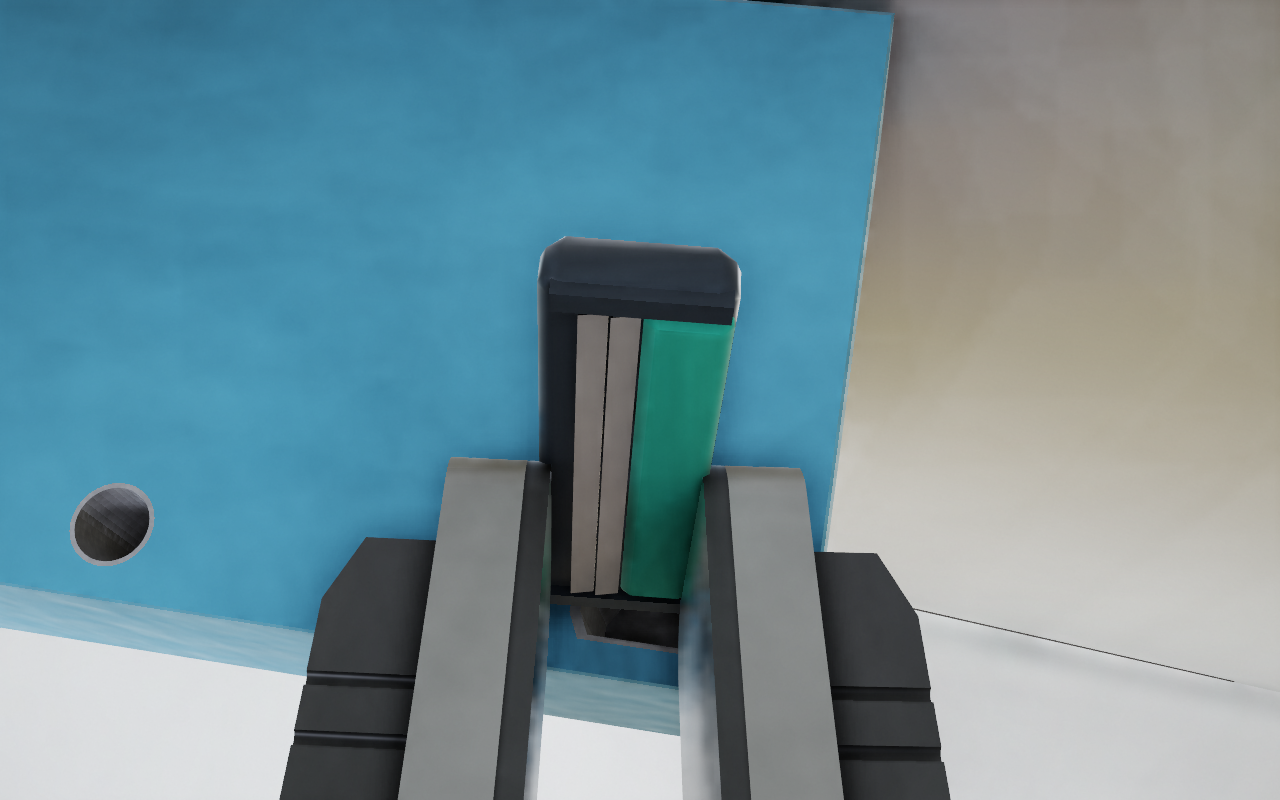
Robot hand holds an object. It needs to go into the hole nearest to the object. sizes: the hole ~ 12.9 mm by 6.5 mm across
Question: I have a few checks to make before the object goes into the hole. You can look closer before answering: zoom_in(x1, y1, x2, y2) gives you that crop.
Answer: zoom_in(330, 250, 800, 720)
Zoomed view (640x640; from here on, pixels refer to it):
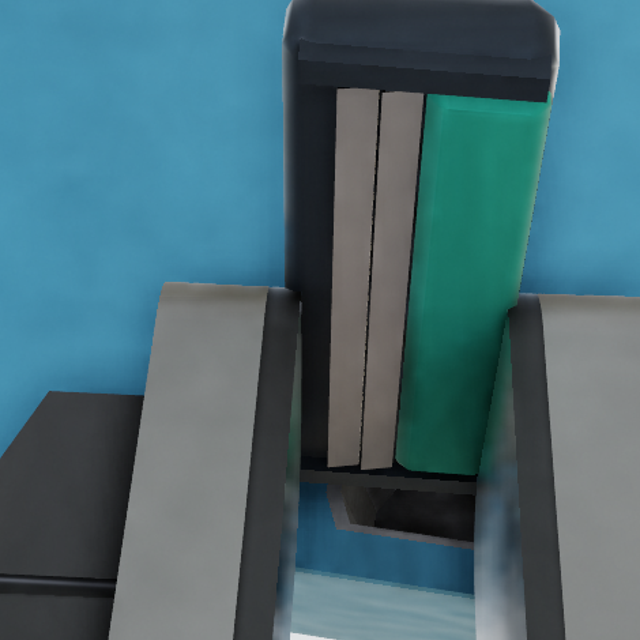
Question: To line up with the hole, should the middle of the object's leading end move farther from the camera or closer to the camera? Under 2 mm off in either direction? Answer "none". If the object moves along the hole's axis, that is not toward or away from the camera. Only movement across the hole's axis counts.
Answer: none
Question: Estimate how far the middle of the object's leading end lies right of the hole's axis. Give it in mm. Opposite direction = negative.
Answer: -2.9
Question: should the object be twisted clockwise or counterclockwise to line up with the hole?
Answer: clockwise
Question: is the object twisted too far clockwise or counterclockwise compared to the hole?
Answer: counterclockwise
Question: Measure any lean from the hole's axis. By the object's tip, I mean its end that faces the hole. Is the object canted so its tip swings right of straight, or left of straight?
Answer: Left
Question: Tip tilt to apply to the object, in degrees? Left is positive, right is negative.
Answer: -11°
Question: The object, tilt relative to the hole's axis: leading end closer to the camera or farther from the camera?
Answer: closer
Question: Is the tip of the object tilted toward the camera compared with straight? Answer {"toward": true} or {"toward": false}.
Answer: {"toward": true}
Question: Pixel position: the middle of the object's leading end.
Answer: (388, 452)
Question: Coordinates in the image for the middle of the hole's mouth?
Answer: (453, 483)
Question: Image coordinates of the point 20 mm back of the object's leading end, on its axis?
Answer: (403, 265)
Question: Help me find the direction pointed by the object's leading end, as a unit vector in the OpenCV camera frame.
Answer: [-0.05, 0.55, 0.83]
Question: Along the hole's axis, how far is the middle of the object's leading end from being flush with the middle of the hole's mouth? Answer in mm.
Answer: 5.0 mm
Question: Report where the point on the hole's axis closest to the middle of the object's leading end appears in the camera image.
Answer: (446, 461)
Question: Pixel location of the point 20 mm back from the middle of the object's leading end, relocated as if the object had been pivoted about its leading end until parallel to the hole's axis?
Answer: (343, 338)
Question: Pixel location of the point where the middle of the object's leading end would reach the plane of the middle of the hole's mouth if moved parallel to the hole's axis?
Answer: (397, 475)
